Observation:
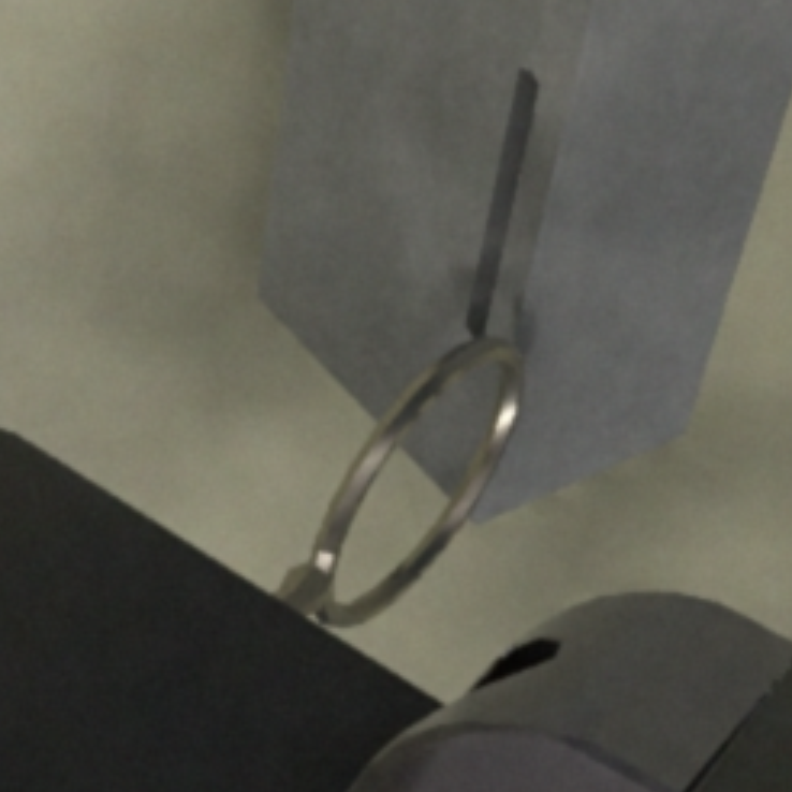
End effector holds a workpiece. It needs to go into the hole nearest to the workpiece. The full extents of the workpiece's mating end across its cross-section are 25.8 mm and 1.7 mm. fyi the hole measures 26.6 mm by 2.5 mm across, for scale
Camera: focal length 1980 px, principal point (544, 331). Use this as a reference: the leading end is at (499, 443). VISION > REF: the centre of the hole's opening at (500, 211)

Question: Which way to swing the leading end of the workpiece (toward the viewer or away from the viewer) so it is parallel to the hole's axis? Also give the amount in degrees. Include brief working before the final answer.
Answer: If it were straight, the workpiece would be seen about 57° from end-on
It's seen about 32° from end-on
Its tail end leans 57 - 32 = 25° toward the viewer, so its leading end points away from the viewer
Final answer: 25° toward
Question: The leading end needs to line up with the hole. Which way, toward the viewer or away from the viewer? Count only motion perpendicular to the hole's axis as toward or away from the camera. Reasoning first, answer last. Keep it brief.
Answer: Leading end at (499, 443), hole at (500, 211)
Gap along the axis ≈ 2.7 mm
Pushed straight in, it lands at (524, 432)
Its miss has a component of 53.2 px away from the viewer
Scale that way ≈ 7.01 px/mm
Offset = 53.2 / 7.01 = 7.6 mm
Final answer: toward
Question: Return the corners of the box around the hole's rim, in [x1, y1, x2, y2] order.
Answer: [464, 62, 540, 346]
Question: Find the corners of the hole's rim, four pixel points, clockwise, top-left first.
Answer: (520, 62), (540, 79), (481, 346), (464, 329)
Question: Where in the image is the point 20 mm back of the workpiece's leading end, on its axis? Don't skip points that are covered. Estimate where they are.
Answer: (371, 507)
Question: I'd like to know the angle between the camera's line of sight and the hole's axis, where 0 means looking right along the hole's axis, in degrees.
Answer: 55
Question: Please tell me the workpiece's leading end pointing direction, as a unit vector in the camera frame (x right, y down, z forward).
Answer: [0.45, -0.19, 0.87]
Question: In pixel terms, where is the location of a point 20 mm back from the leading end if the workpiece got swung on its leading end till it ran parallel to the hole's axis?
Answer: (296, 526)
